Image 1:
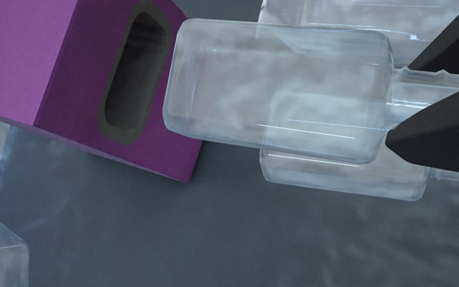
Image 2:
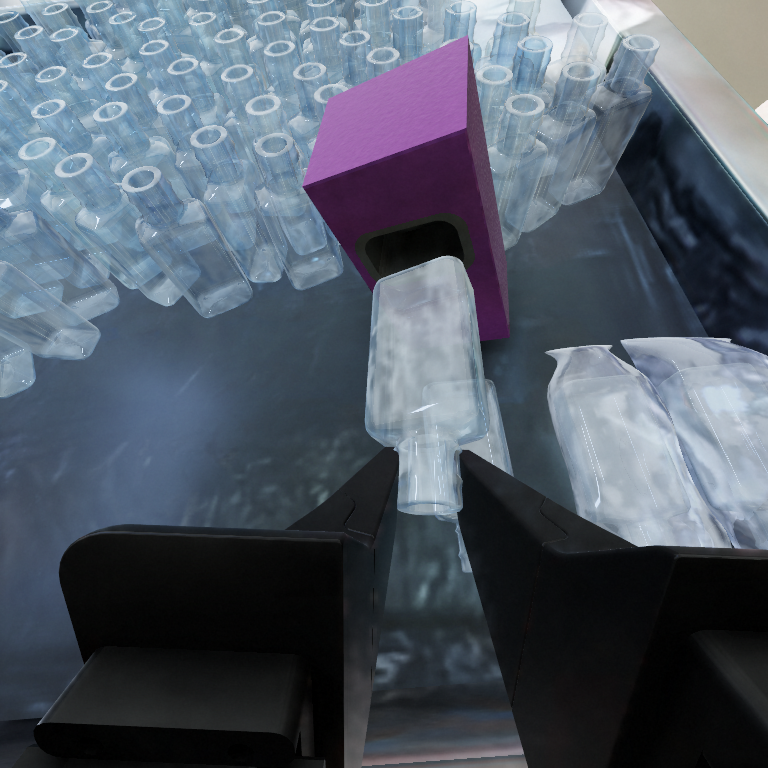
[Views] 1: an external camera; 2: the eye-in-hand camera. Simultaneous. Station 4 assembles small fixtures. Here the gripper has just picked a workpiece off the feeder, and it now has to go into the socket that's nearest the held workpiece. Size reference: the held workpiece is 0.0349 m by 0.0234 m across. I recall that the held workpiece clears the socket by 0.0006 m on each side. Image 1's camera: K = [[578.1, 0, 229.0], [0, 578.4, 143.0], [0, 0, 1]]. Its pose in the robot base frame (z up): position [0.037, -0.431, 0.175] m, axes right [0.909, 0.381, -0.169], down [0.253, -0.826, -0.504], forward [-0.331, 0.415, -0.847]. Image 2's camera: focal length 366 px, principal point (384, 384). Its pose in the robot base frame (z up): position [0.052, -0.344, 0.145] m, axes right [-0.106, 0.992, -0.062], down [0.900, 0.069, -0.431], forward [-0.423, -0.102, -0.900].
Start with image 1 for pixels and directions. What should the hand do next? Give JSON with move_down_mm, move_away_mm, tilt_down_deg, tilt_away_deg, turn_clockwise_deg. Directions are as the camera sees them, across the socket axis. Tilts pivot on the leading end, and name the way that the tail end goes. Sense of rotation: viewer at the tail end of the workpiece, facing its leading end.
{"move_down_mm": 2.2, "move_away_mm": -4.2, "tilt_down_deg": 6, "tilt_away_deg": 2, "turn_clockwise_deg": 4}
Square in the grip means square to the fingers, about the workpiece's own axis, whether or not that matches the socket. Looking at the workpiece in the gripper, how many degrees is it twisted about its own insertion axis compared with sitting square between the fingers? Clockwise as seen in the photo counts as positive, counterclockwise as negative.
-27°
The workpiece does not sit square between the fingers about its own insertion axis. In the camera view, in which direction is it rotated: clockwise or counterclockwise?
Counterclockwise
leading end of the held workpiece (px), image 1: (183, 78)
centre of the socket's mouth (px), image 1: (137, 74)
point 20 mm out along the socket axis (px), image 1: (195, 88)
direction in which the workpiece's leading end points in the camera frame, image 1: [-0.92, -0.14, 0.37]
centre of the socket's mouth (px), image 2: (414, 253)
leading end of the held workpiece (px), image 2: (422, 286)
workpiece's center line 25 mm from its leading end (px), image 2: (424, 339)
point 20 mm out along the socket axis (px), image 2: (410, 295)
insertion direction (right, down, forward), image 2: [0.11, -0.90, 0.42]
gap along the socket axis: 13.5 mm
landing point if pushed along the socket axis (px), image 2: (424, 259)
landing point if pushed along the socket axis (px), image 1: (145, 69)
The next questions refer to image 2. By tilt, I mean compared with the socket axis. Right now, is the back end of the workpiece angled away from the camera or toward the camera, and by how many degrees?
Toward the camera, 5 degrees
